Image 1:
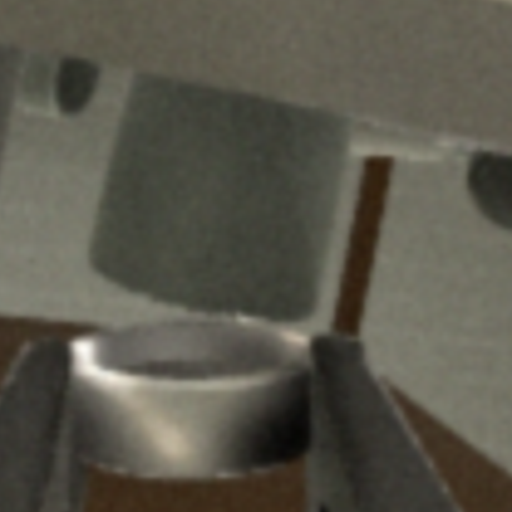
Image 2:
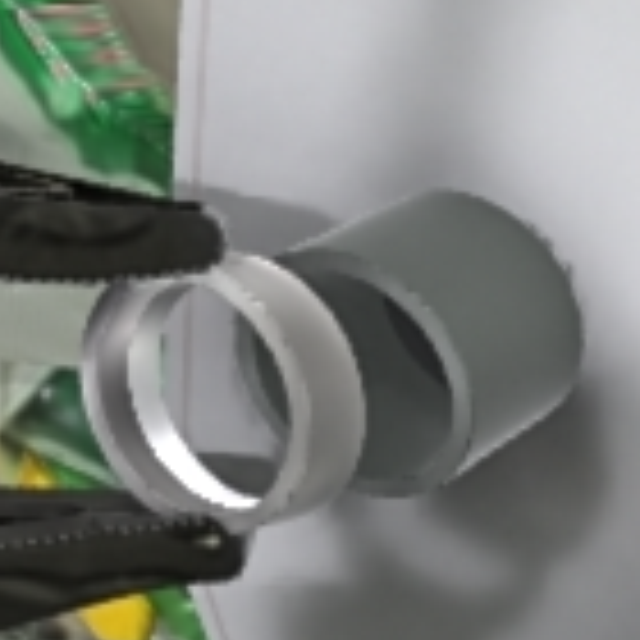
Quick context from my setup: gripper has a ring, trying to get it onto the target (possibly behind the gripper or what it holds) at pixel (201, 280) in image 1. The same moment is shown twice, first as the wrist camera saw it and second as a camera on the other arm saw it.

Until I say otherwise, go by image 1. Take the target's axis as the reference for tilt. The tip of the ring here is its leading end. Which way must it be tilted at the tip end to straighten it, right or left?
right
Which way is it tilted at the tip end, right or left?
left
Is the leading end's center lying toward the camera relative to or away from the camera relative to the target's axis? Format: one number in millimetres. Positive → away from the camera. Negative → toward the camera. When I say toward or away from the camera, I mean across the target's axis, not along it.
-7.4
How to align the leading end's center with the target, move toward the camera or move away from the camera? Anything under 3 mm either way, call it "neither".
away
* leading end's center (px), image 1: (190, 348)
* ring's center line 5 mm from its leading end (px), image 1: (191, 399)
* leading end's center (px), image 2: (253, 389)
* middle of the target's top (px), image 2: (352, 378)
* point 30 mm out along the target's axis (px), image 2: (143, 497)
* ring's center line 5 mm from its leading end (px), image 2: (214, 396)
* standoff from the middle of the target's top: 5.1 mm
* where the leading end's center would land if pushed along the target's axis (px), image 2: (286, 371)
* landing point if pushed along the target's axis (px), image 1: (201, 298)
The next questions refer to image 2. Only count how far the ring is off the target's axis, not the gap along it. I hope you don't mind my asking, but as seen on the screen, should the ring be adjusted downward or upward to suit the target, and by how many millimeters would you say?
Downward, 3.5 mm
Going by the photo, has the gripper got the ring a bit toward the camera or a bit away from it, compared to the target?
A bit away from the camera, 6.5 mm.
